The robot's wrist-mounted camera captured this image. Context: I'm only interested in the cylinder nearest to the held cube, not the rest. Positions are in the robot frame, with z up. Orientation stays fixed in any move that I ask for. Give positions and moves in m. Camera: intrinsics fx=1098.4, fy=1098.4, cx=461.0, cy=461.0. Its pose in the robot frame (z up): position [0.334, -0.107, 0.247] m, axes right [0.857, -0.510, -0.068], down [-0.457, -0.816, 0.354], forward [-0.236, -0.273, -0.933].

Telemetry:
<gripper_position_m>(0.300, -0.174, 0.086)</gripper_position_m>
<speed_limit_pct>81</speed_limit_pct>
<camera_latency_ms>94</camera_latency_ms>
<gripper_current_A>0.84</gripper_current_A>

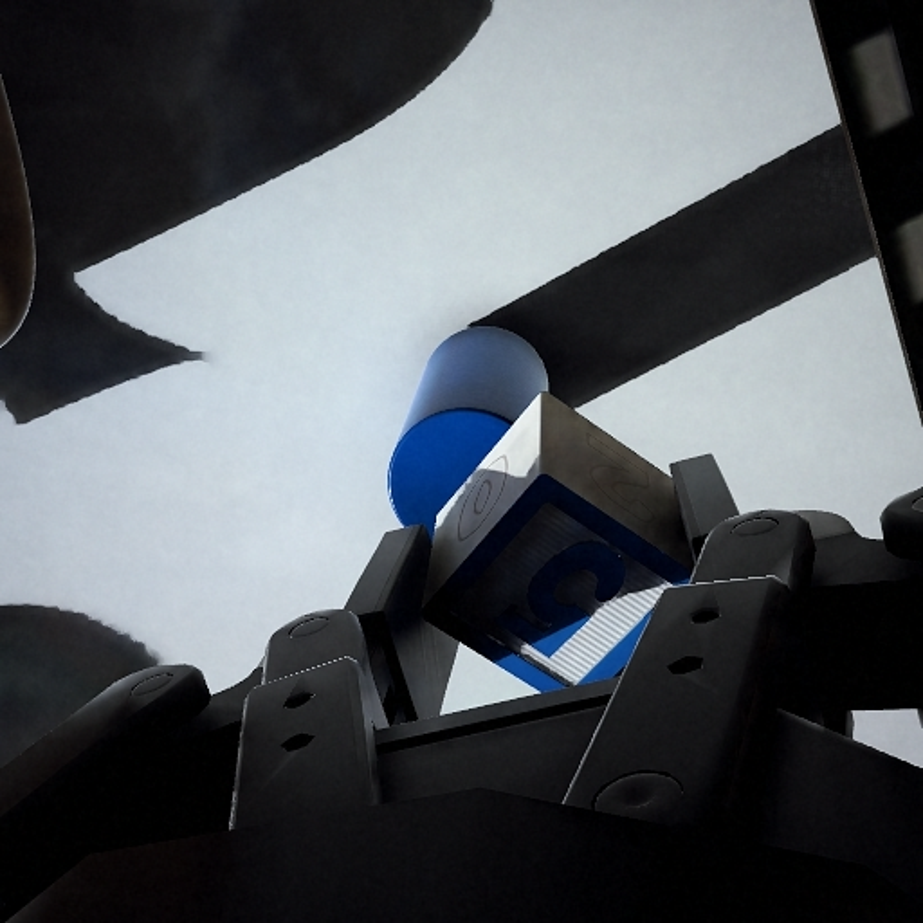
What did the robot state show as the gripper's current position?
(0.300, -0.174, 0.086)

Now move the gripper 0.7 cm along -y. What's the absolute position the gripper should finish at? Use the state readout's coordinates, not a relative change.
(0.300, -0.181, 0.086)

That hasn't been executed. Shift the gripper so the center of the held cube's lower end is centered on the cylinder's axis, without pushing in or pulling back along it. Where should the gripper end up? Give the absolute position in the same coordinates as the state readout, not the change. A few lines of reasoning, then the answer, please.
Now at (0.300, -0.174, 0.086)
Move by (-0.016, 0.005, 0.000)
x: 0.300 - 0.016 = 0.284
y: -0.174 + 0.005 = -0.169
z: 0.086 + 0.000 = 0.086
Final answer: (0.284, -0.169, 0.086)
